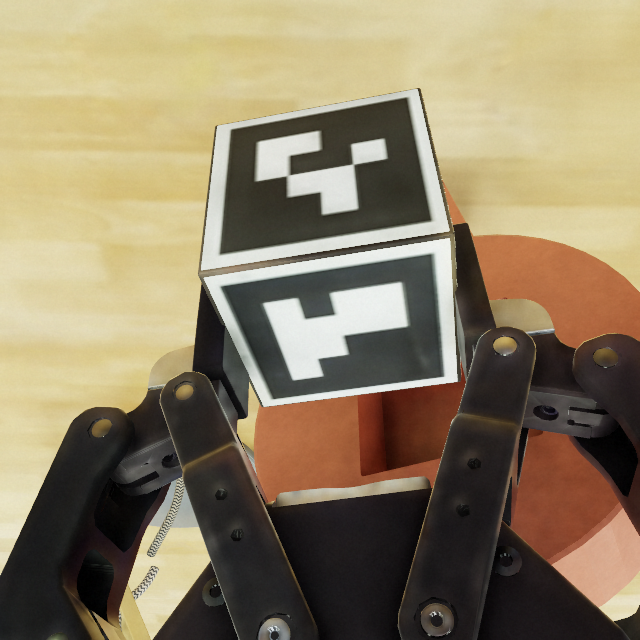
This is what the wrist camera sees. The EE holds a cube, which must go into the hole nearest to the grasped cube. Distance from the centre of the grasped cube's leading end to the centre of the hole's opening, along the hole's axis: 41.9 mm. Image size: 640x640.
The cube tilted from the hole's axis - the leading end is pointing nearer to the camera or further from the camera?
further
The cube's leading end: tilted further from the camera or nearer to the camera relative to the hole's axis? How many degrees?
9° further
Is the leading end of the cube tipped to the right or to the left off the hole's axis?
left
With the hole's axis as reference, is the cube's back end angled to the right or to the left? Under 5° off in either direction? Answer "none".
right
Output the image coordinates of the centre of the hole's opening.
[437, 382]
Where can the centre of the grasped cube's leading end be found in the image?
[353, 318]
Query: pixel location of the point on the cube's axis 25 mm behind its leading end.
[339, 261]
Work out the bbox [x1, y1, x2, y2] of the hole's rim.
[355, 296, 543, 476]
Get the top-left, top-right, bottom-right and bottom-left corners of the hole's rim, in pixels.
[355, 342], [506, 296], [543, 434], [360, 476]
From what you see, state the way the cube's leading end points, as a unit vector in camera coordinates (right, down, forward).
[0.19, 0.62, 0.76]
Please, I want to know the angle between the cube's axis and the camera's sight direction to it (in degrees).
40
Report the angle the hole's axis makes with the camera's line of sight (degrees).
40
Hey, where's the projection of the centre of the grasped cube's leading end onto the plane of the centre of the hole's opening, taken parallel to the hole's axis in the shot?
[400, 395]
